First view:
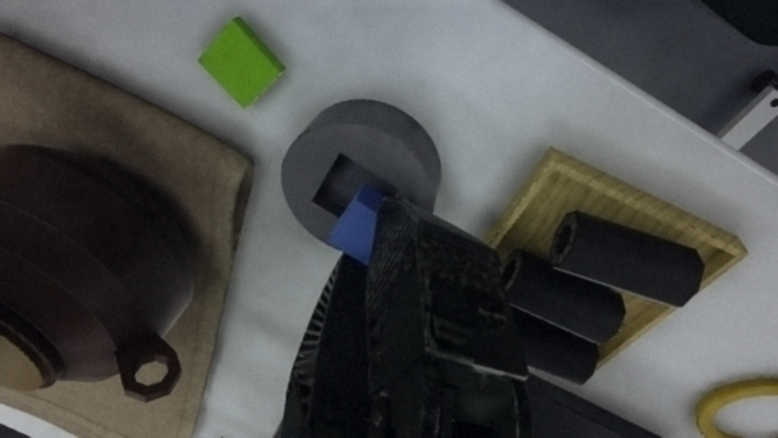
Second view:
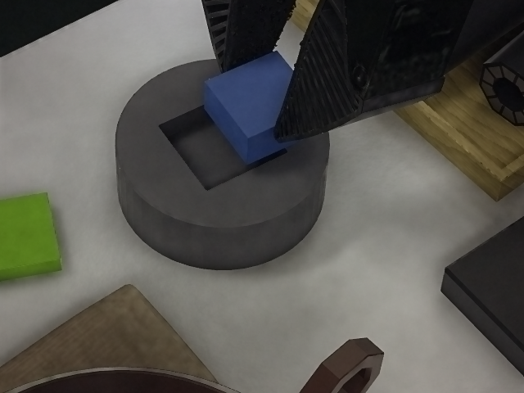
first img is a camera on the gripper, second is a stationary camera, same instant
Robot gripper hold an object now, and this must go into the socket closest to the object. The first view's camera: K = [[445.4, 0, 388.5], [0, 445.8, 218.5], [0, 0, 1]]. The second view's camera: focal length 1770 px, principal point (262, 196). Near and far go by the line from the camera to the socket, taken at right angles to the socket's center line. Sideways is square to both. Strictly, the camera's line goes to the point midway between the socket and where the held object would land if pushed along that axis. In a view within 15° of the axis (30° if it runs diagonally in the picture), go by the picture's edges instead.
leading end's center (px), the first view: (376, 220)
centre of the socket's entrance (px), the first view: (355, 196)
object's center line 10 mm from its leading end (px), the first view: (369, 235)
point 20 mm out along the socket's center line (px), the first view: (339, 227)
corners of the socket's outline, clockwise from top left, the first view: (339, 152), (402, 191), (368, 235), (311, 201)
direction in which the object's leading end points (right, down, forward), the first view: [0.20, -0.57, 0.80]
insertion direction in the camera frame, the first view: [0.22, -0.58, 0.79]
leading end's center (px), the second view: (261, 120)
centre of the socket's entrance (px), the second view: (222, 138)
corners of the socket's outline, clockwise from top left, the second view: (157, 125), (238, 88), (288, 152), (206, 190)
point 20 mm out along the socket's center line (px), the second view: (224, 93)
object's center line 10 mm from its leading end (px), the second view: (262, 97)
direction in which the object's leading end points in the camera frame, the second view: [-0.03, 0.61, 0.79]
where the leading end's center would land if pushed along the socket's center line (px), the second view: (260, 127)
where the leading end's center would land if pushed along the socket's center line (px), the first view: (378, 215)
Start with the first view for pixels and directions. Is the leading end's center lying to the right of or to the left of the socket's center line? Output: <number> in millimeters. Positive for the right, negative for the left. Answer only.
11.1
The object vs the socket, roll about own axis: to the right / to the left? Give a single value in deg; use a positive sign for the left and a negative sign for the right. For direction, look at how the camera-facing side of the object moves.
-0.8
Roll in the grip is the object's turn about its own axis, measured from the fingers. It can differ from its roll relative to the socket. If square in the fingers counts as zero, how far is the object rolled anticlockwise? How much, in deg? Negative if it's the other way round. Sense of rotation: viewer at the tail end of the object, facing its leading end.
-0.7
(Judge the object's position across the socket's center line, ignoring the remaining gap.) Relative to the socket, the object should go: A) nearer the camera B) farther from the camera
A
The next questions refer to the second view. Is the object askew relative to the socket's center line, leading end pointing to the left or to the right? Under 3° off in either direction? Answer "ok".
ok
